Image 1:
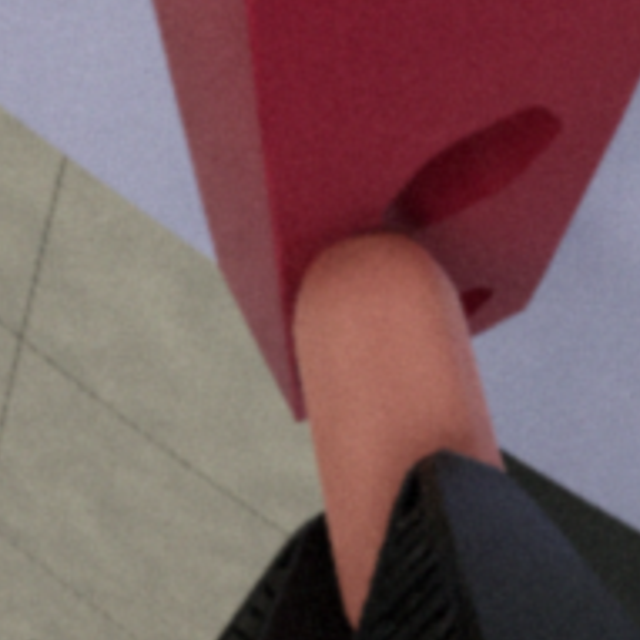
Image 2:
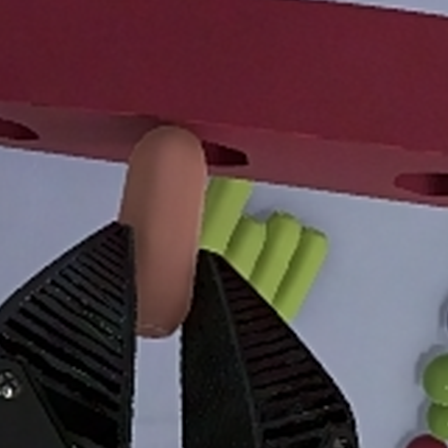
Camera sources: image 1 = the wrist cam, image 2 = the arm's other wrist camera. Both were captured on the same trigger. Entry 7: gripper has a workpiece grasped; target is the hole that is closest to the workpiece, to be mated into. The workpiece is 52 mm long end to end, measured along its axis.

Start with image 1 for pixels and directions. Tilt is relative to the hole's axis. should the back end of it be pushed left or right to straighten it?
right
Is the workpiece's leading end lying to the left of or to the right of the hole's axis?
left
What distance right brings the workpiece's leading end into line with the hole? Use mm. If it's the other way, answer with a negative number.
+17.5
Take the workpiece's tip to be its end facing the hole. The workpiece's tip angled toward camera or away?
away
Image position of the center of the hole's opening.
(474, 171)
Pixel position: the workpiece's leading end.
(363, 256)
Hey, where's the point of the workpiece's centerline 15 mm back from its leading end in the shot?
(387, 364)
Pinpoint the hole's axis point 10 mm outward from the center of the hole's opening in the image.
(515, 236)
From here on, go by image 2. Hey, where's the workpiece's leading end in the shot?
(173, 139)
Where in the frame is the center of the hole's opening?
(204, 153)
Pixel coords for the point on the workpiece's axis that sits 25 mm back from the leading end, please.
(159, 224)
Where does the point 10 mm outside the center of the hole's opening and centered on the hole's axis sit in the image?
(198, 187)
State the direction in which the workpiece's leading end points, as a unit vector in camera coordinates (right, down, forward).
[0.13, -0.85, 0.50]
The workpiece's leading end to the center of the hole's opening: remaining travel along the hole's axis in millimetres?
1.8 mm
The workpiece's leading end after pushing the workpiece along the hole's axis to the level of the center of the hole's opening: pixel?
(174, 133)
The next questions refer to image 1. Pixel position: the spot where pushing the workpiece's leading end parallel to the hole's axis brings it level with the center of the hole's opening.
(356, 244)
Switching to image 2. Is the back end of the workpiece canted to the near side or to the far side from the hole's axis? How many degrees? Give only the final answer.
17 degrees to the near side
